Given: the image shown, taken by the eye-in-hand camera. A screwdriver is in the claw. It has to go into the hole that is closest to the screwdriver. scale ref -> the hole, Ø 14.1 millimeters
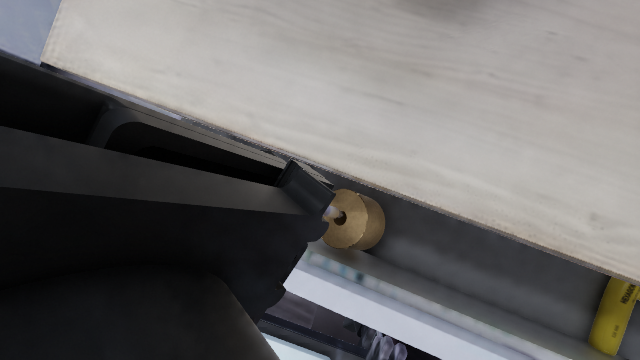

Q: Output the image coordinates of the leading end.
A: [342, 214]
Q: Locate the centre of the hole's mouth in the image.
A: [340, 217]
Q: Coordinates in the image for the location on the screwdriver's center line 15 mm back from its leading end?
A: [333, 212]
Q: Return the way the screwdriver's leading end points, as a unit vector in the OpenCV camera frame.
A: [0.58, 0.24, 0.78]
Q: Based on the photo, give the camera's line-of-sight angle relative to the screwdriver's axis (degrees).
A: 32 degrees
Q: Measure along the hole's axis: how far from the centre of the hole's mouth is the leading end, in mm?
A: 0.4 mm
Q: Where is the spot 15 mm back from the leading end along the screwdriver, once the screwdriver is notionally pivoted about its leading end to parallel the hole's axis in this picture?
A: [333, 212]
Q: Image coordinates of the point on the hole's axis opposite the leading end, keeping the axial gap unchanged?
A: [339, 217]
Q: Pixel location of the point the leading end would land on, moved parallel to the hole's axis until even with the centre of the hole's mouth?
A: [342, 215]
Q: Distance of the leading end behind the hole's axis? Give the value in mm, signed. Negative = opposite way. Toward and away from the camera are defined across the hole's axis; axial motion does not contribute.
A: -2.1
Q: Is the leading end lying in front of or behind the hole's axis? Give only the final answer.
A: in front
